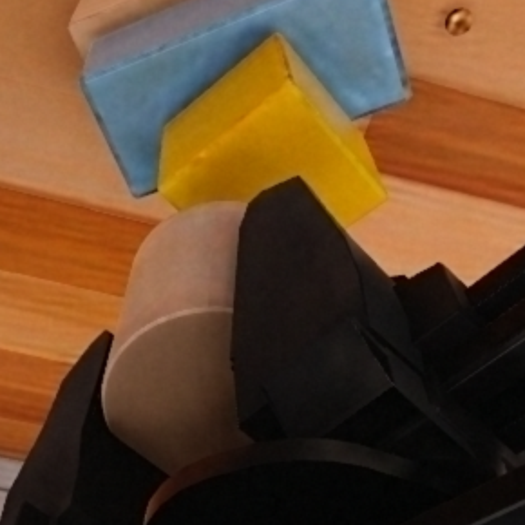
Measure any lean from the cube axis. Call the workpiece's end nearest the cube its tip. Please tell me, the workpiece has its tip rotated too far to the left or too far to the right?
Too far to the right.

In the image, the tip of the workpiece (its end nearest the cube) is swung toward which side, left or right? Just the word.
right

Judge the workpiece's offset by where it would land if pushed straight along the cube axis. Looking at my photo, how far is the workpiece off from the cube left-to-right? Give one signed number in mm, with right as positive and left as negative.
-9.2 mm

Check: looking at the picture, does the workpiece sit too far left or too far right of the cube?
Too far left

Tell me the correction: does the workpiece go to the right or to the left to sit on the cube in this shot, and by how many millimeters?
To the right, 9.2 millimeters

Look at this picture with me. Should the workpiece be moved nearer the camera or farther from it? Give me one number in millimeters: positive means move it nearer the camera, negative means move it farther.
+3.6 mm

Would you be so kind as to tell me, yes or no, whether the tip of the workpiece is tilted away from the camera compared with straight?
Yes
